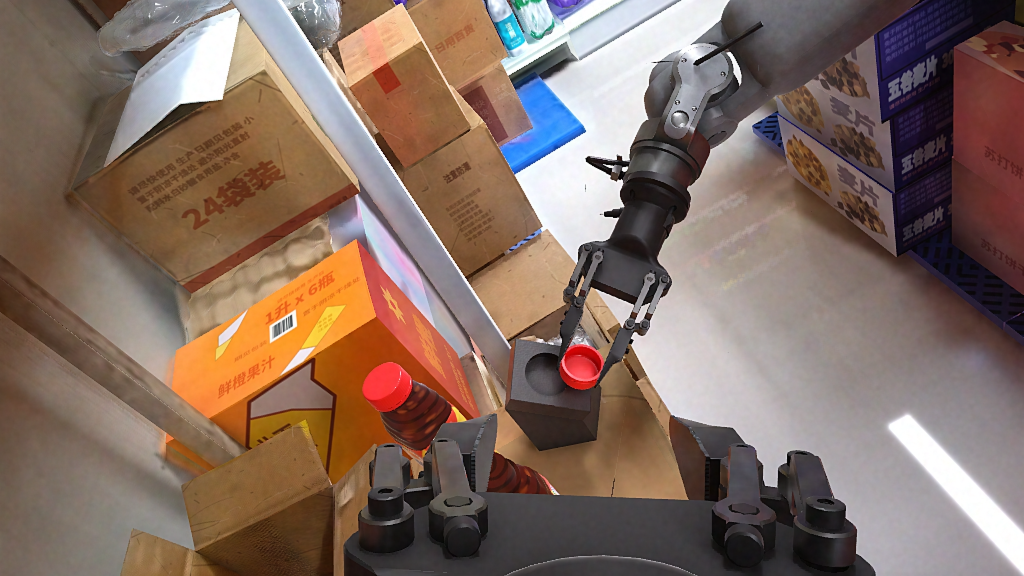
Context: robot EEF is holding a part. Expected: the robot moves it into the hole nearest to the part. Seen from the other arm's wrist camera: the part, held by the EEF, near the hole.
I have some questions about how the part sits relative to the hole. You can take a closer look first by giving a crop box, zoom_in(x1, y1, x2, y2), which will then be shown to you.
zoom_in(490, 300, 670, 480)
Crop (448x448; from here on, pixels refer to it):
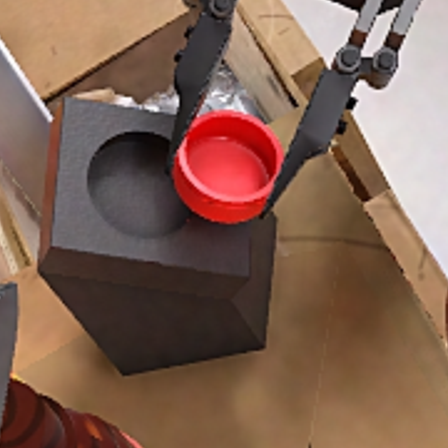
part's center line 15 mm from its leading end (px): (230, 159)
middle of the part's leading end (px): (223, 179)
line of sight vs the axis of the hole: 25.4 degrees

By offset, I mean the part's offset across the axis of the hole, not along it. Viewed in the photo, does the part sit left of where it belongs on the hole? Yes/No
No

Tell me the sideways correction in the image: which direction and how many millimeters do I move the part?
Left, 26.4 mm
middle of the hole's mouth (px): (143, 184)

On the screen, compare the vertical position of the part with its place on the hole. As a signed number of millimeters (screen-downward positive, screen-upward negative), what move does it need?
-3.4 mm

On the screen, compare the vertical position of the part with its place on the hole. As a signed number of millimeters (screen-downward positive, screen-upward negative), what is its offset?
+3.4 mm
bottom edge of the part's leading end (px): (226, 224)

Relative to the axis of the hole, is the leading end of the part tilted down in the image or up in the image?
down

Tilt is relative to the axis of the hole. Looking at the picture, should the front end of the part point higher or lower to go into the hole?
higher
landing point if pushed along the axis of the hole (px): (210, 196)
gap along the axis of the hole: 18.5 mm
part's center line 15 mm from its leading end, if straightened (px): (234, 164)
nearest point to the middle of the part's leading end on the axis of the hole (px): (154, 166)
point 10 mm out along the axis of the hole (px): (149, 174)
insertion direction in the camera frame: [-0.19, 0.47, 0.86]
